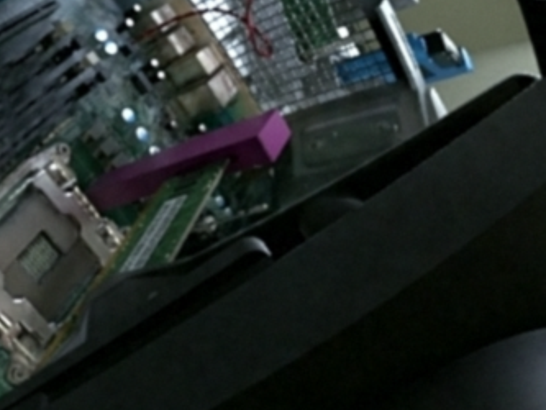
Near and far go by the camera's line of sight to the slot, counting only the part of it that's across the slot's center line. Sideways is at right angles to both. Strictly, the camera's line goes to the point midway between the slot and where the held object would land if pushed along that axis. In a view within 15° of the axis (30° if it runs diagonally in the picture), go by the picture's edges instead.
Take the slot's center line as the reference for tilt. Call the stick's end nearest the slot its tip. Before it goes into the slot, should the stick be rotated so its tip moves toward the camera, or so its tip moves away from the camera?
It should be rotated so its tip moves toward the camera.

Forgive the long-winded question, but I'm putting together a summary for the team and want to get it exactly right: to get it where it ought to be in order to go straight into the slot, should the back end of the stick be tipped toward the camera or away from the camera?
Away

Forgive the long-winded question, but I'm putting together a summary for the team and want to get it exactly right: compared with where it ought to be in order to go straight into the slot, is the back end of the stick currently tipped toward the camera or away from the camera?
Toward

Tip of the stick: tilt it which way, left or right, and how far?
4° to the right

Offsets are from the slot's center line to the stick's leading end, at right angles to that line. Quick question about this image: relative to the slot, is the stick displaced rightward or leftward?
It's displaced leftward.

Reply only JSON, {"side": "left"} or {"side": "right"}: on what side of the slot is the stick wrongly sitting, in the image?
{"side": "left"}

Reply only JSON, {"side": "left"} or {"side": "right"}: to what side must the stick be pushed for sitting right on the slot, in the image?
{"side": "right"}
